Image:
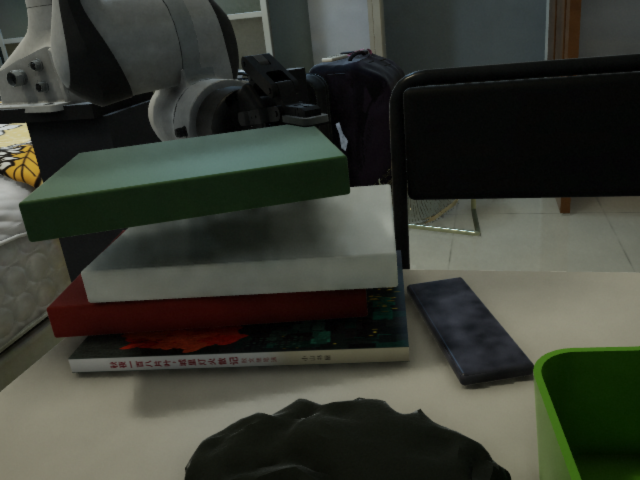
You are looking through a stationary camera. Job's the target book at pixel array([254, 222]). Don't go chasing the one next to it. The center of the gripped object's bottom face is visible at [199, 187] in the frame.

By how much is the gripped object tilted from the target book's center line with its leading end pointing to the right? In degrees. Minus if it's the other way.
0
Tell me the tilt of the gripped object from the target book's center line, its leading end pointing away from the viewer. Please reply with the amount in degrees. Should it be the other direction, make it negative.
-2
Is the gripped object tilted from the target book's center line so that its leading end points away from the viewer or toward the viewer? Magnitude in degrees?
Toward, 2°
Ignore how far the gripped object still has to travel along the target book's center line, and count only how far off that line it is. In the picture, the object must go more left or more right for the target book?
More right
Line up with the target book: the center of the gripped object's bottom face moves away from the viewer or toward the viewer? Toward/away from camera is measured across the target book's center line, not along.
Away
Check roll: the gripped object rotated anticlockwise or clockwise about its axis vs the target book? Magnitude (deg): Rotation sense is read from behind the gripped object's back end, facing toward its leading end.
Anticlockwise, 14°
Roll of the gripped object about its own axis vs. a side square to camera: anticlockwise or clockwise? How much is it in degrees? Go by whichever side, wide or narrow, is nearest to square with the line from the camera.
Clockwise, 4°
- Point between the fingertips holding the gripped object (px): [315, 139]
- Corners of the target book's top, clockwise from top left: [78, 272], [156, 200], [390, 183], [396, 253]
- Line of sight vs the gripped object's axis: 77°
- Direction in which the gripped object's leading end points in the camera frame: [0.11, 0.93, 0.34]
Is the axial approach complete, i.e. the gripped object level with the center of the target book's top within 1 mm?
No
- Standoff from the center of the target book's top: 36 mm
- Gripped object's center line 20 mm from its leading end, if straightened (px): [193, 158]
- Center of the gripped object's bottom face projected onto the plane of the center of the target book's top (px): [208, 236]
